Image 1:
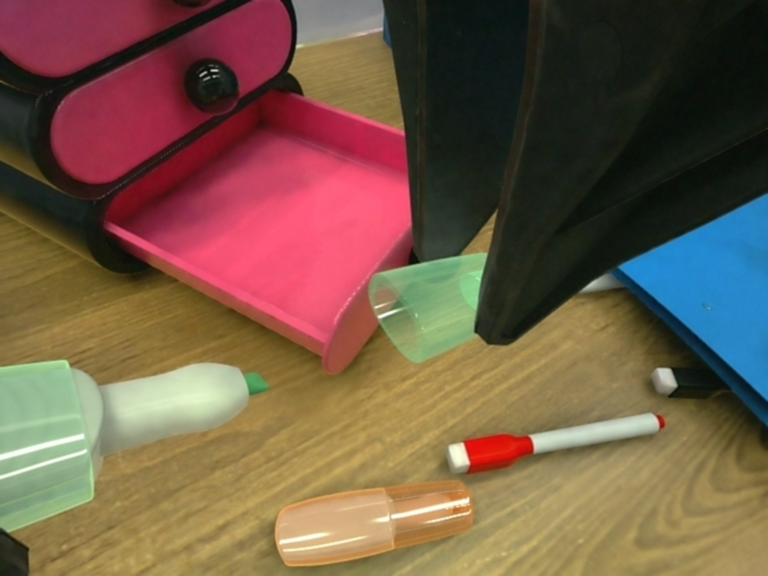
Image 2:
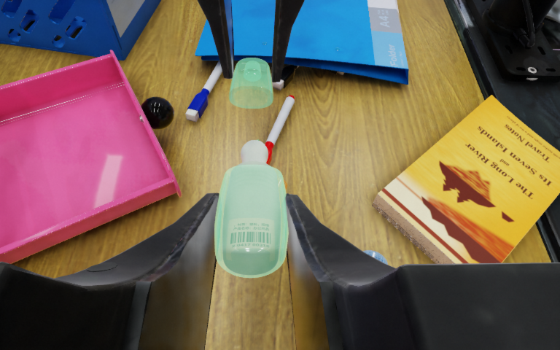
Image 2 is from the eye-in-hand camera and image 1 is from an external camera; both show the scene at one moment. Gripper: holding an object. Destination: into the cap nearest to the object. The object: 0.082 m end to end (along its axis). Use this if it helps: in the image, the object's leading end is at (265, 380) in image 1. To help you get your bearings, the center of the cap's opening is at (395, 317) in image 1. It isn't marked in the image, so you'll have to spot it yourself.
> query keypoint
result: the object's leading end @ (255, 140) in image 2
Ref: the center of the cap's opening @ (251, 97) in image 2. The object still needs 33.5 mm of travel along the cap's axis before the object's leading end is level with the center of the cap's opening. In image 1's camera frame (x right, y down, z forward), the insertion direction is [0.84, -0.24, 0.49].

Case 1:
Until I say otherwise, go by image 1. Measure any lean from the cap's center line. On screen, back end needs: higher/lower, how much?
Lower, 5°
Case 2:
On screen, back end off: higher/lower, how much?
Higher, 5°
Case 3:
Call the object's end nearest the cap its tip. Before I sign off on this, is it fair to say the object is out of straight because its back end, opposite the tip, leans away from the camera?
No
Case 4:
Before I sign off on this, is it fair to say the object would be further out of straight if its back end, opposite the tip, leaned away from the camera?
No
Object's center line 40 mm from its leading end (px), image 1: (31, 437)
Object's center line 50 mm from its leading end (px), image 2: (252, 203)
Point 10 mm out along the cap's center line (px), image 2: (250, 108)
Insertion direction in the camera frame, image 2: [-0.02, -0.71, 0.71]
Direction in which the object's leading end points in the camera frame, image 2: [-0.04, -0.57, 0.82]
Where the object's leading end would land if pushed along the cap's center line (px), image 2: (256, 102)
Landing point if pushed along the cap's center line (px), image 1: (398, 334)
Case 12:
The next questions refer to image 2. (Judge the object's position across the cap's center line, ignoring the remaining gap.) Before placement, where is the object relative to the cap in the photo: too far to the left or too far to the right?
It's too far to the right.
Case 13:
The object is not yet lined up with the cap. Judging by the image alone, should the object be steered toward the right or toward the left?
Toward the left
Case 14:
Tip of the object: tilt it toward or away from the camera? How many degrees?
Toward, 10°
